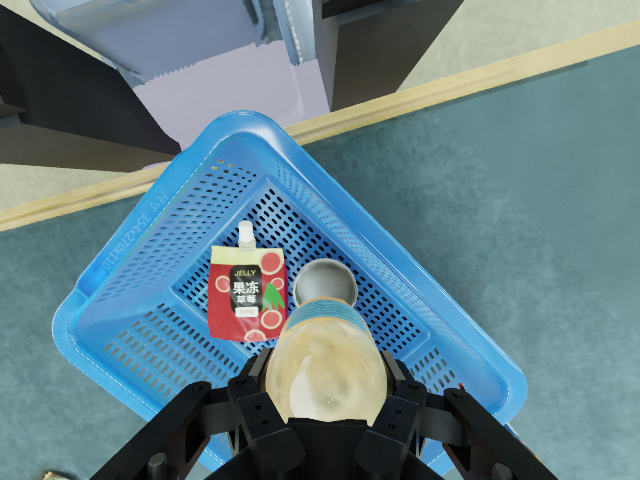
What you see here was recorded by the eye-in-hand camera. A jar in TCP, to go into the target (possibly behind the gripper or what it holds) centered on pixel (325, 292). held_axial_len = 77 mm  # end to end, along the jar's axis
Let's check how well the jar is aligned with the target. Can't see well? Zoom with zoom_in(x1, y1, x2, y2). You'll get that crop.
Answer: zoom_in(220, 170, 530, 480)
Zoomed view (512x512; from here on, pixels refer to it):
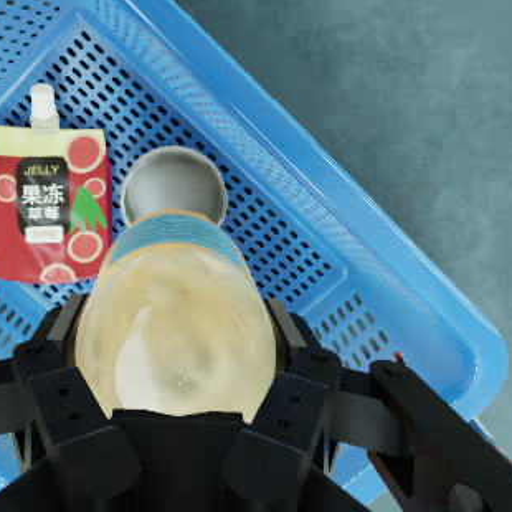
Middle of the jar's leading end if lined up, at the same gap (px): (173, 266)
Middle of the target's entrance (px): (173, 202)
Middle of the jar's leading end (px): (174, 273)
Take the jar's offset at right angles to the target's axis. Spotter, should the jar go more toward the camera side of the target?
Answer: Yes
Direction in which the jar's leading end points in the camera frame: [0.01, -0.06, 1.00]
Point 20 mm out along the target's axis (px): (173, 215)
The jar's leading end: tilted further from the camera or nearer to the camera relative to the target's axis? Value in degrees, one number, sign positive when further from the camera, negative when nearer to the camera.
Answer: +8
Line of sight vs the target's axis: 22 degrees
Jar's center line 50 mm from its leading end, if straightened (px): (174, 346)
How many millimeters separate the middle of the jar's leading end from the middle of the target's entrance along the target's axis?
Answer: Unclear at this size: roughly 75 to 105 mm. A closer look would help.
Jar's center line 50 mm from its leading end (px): (174, 329)
